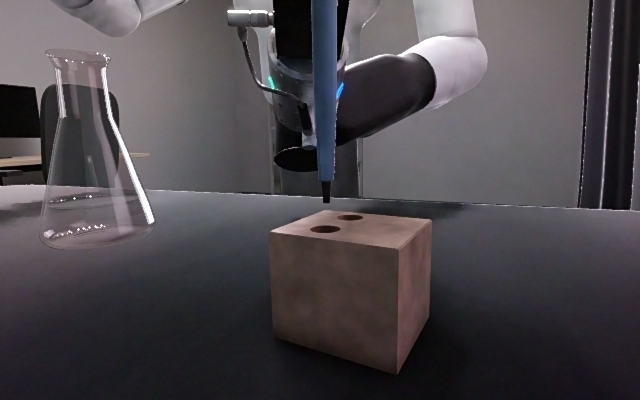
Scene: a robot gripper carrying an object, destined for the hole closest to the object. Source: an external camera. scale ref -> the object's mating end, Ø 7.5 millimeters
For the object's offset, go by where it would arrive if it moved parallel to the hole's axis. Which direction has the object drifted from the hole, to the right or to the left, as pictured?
It has drifted to the right.

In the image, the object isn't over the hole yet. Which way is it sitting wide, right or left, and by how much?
Right, 0.7 mm

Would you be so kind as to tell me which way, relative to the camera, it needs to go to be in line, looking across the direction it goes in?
Away from the camera

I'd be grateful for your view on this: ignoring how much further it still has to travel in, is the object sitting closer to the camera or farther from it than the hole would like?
closer

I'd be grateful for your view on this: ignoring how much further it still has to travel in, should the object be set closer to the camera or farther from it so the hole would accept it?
farther
